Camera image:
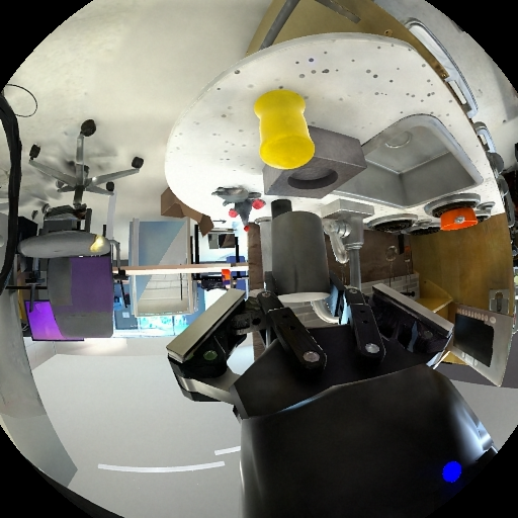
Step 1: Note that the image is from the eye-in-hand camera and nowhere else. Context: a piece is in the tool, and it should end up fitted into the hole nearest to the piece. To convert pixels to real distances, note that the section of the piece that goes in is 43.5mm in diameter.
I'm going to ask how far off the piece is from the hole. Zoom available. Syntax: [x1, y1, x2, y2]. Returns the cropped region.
[160, 160, 370, 370]
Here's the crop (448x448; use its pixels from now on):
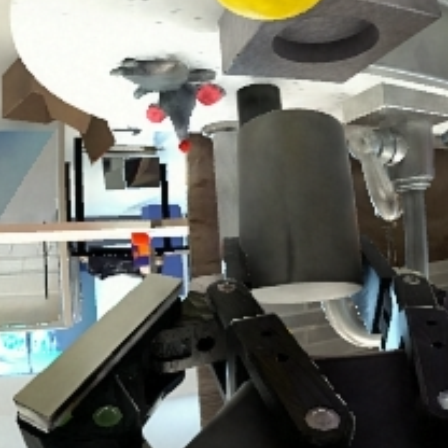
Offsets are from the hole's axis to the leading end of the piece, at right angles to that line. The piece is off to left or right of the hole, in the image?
Left
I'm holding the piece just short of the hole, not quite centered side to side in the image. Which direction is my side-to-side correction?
Rightward.
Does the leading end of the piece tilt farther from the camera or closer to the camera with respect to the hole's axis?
farther
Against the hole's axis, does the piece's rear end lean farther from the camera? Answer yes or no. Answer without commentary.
no
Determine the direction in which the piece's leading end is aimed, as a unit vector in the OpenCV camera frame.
[-0.01, -0.94, 0.35]
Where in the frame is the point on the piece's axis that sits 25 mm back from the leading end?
[295, 196]
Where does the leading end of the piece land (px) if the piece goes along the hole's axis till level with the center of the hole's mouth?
[279, 46]
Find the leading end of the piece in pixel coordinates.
[290, 137]
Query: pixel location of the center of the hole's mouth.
[326, 41]
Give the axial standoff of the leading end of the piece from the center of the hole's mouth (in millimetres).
39.8
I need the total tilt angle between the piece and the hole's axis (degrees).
15.4
